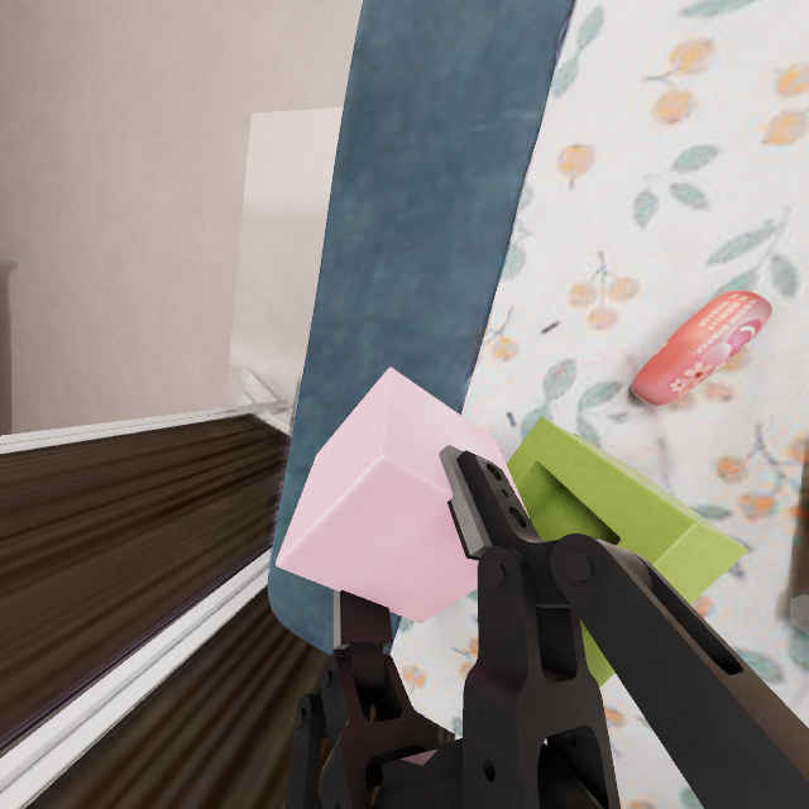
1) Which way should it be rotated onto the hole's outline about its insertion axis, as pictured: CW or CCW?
CCW

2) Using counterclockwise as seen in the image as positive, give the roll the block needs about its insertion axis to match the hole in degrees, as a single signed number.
12

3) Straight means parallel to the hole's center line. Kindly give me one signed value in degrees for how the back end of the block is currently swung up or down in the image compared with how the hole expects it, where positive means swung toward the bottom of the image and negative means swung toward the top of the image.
-7°

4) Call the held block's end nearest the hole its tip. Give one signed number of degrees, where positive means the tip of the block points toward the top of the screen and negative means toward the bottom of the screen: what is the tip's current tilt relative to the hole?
-7

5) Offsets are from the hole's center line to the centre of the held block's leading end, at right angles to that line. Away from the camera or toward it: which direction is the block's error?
Toward the camera.

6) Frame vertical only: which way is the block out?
Toward the bottom

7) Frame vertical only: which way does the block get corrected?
Toward the top
